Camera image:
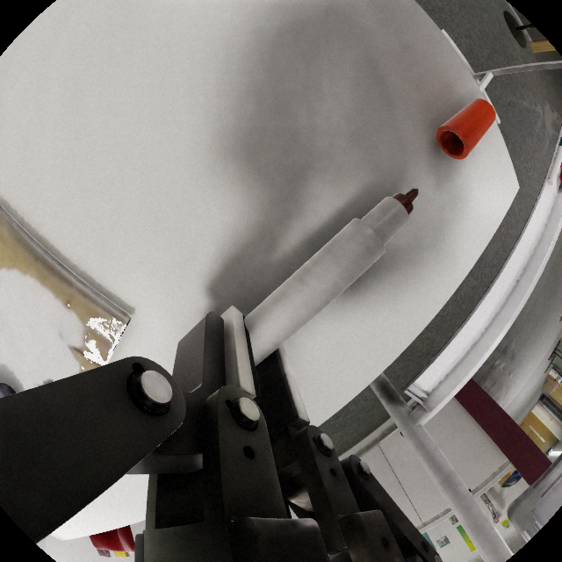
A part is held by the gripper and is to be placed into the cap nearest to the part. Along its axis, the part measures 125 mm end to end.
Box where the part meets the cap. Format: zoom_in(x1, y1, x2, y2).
zoom_in(330, 90, 510, 270)
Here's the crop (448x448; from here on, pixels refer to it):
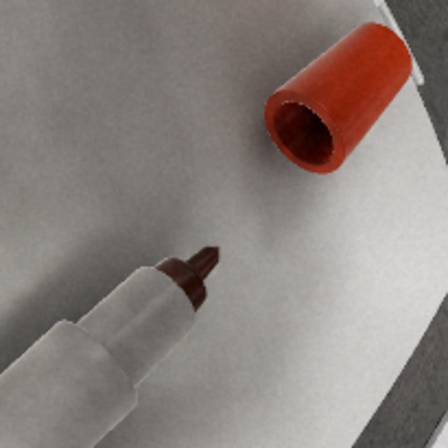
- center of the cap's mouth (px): (302, 134)
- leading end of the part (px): (219, 246)
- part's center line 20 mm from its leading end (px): (129, 333)
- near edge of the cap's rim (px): (318, 117)
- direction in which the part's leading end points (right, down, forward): [0.73, -0.67, -0.12]
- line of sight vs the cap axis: 46°
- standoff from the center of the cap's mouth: 31.4 mm
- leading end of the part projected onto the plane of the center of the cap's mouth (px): (324, 139)

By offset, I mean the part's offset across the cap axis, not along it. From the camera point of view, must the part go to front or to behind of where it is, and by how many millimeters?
To behind, 3.2 mm

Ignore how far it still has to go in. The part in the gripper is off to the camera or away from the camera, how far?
To the camera, 3.2 mm.

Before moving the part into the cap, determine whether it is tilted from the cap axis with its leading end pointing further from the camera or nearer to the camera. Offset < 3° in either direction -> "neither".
neither
